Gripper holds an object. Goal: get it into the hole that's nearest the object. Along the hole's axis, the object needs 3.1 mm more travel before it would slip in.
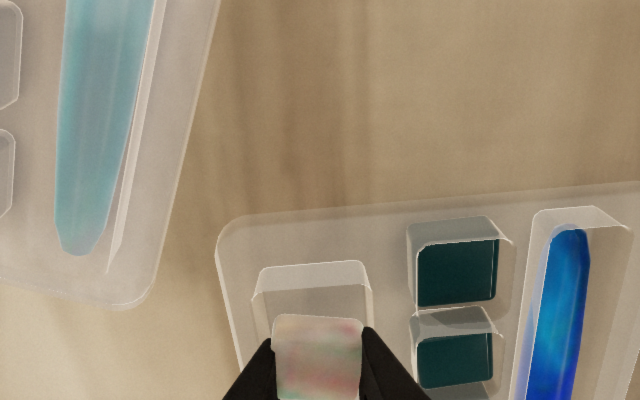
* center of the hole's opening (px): (315, 333)
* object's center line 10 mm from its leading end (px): (315, 374)
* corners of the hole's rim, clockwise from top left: (248, 294), (373, 284), (376, 368), (264, 376)
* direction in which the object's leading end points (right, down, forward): [-0.01, -0.42, 0.91]
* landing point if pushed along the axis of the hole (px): (315, 334)
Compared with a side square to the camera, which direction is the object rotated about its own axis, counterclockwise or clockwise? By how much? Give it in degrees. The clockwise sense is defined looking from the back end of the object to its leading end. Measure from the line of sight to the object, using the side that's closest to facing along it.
clockwise, 6 degrees
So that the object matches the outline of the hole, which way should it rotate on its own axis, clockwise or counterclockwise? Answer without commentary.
counterclockwise
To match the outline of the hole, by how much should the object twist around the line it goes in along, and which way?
Anticlockwise, 10°.
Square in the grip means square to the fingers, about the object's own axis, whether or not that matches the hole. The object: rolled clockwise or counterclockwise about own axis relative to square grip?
clockwise
